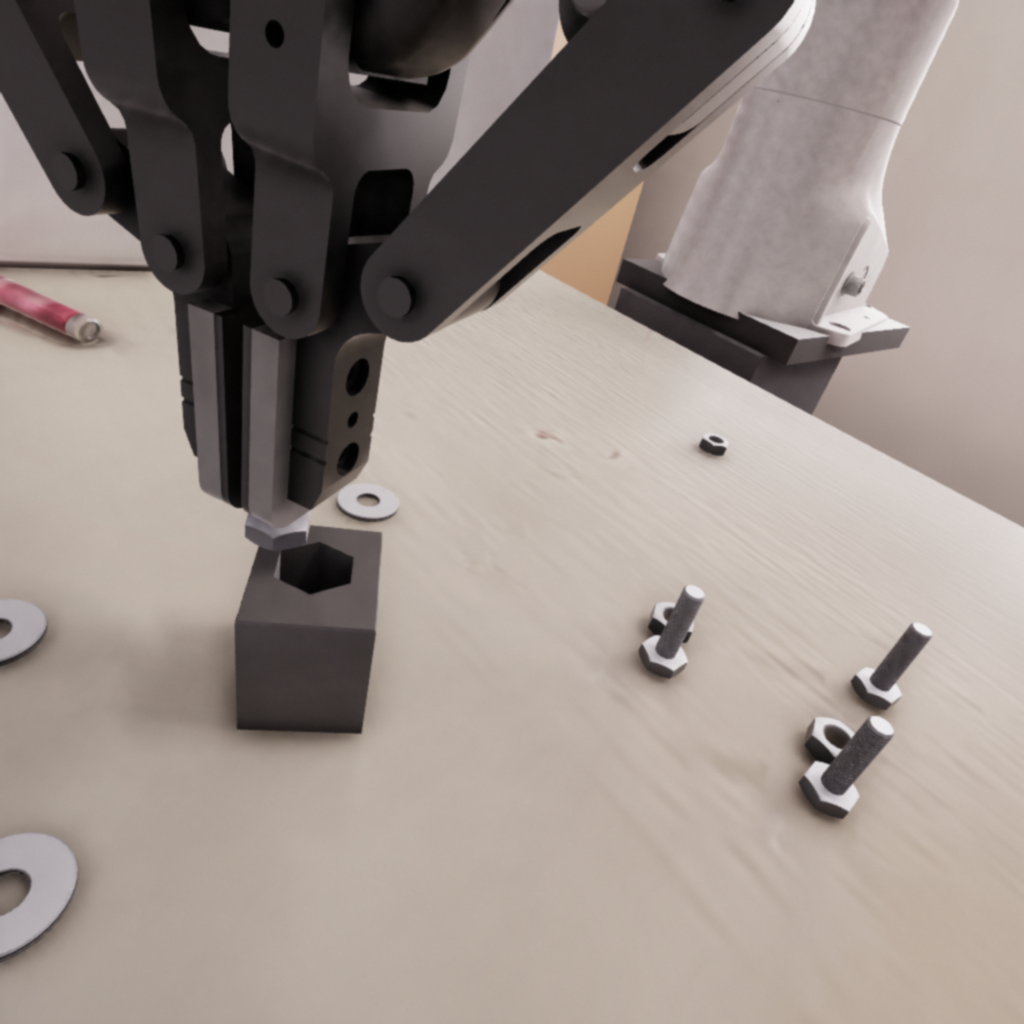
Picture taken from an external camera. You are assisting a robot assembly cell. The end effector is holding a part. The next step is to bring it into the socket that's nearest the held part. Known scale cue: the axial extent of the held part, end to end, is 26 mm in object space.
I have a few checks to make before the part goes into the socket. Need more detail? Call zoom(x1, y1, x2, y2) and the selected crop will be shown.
zoom(140, 360, 450, 670)
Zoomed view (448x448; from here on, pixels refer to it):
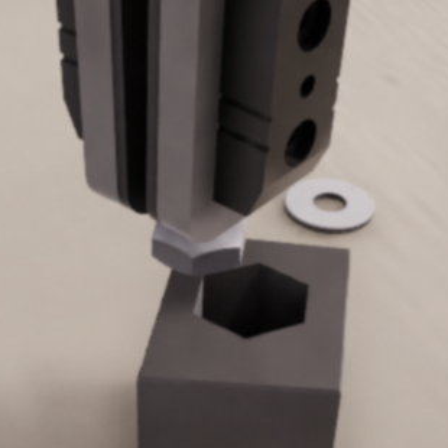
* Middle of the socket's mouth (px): [253, 298]
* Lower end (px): [200, 248]
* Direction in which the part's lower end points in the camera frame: [-0.22, 0.80, 0.57]
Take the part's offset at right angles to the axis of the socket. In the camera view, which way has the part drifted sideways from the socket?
To the left
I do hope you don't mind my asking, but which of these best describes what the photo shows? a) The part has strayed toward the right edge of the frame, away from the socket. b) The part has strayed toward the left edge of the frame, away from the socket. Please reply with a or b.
b
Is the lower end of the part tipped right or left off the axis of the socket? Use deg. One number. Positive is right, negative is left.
0
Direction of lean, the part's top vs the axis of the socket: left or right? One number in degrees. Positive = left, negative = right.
0
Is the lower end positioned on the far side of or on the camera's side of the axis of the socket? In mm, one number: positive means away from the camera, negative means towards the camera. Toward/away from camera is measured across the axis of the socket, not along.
2
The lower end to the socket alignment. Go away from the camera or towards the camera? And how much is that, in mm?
2 mm towards
